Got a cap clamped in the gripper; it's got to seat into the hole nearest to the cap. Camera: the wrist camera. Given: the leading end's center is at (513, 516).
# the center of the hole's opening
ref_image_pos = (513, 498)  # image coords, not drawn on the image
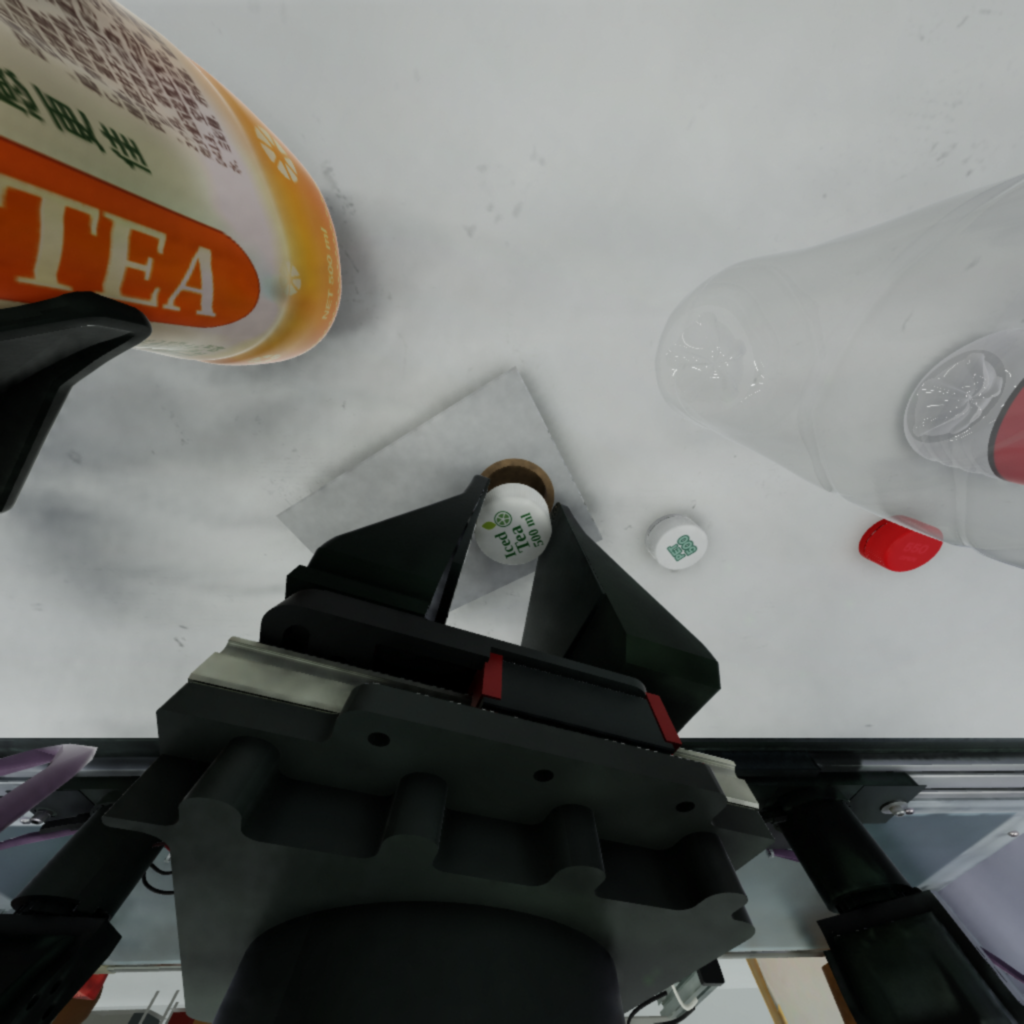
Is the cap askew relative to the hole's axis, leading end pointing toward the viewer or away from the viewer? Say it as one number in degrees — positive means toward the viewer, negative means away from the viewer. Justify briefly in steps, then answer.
If it were straight, the cap would be seen about 25° from end-on
It's seen about 25° from end-on
Its tail end leans 25 - 25 = 0°
=> 0

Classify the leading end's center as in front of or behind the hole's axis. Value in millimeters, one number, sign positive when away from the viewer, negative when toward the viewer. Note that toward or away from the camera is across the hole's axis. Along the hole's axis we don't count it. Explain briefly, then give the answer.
Leading end at (513, 516), hole at (513, 498)
Gap along the axis ≈ 15.8 mm
Pushed straight in, it lands at (512, 502)
Its miss has a component of 4.4 px away from the viewer
Scale that way ≈ 1.96 px/mm
Offset = 4.4 / 1.96 = 2.2 mm
=> 2.2

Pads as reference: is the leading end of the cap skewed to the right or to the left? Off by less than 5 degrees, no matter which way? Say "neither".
neither

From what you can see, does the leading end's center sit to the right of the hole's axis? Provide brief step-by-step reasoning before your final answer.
Leading end at (513, 516), hole at (513, 498)
Gap along the axis ≈ 15.8 mm
Pushed straight in, it lands at (512, 502)
Its miss has a component of 1.5 px to the left
Scale that way ≈ 2.11 px/mm
Offset = 1.5 / 2.11 = 0.7 mm
=> No
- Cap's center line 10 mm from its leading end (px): (512, 527)
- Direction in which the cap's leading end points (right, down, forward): [0.01, -0.40, 0.92]
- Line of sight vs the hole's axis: 22 degrees
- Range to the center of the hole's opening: 14.5 cm
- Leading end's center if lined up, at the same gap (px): (514, 512)
